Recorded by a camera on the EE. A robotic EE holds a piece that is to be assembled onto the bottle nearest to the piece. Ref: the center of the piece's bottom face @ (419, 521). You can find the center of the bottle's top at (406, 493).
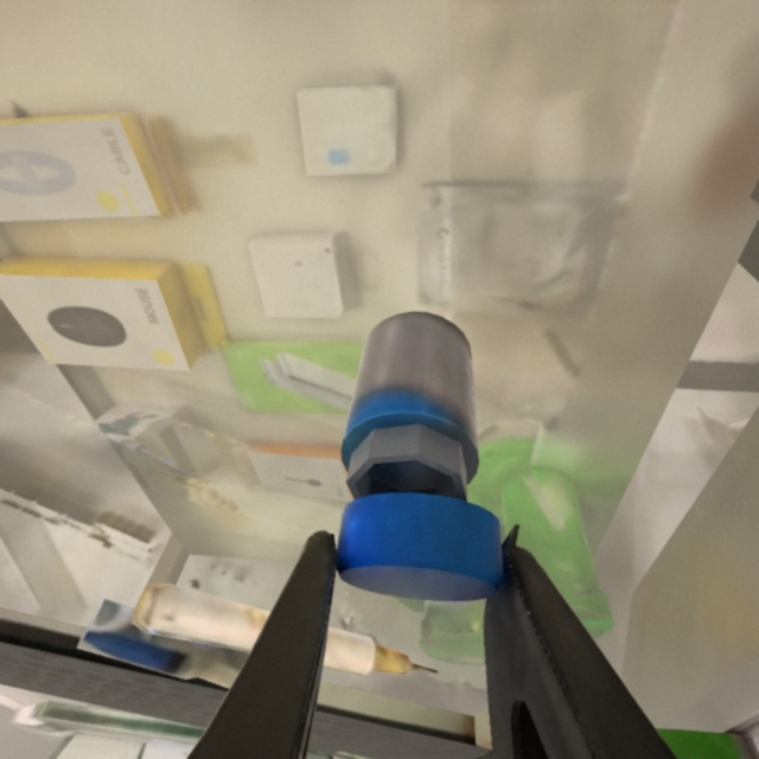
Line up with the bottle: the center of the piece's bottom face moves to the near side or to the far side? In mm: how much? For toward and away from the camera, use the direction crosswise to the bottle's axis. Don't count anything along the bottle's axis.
near side, 2.4 mm

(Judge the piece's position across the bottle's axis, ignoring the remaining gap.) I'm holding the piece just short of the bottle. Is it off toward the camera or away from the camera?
It's off away from the camera.

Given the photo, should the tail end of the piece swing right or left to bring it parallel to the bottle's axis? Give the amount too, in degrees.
0°
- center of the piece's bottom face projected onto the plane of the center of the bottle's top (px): (420, 502)
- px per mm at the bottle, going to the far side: 3.5

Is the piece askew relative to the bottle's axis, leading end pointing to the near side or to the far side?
near side

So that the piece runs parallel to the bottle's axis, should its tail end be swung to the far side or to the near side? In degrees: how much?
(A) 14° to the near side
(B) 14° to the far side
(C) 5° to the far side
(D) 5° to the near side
A
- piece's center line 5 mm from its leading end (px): (418, 553)
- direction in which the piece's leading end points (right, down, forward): [0.10, -0.82, 0.57]
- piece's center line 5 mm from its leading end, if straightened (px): (418, 550)
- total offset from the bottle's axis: 3.5 mm
